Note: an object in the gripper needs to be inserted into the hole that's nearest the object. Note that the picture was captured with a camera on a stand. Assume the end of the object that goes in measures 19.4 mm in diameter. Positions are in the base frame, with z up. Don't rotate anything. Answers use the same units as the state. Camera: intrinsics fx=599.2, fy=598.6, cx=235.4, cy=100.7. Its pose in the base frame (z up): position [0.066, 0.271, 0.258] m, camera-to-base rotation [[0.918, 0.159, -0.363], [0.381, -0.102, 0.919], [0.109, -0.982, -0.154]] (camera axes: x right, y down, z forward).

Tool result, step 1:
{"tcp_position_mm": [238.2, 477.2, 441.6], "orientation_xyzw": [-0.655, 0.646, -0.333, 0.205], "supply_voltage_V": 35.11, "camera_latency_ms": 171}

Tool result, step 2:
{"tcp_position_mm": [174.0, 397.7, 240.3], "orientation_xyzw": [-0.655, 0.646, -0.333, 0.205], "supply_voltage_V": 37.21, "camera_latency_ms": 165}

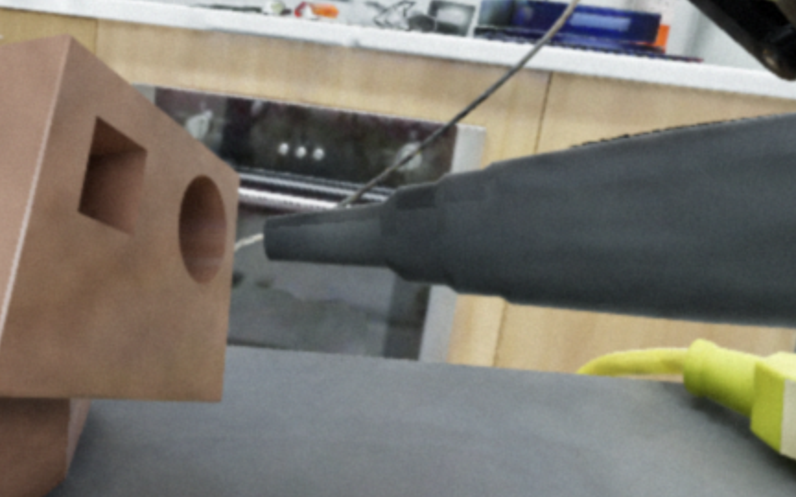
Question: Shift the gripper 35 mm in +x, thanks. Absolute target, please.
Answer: [209.0, 397.7, 240.3]

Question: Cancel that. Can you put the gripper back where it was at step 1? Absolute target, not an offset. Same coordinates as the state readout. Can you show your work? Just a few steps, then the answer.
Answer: Now at [174.0, 397.7, 240.3]
Move by [64.2, 79.5, 201.3]
x: 174.0 + 64.2 = 238.2
y: 397.7 + 79.5 = 477.2
z: 240.3 + 201.3 = 441.6
Answer: [238.2, 477.2, 441.6]

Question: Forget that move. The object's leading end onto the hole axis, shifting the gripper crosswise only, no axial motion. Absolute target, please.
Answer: [173.2, 396.4, 243.4]
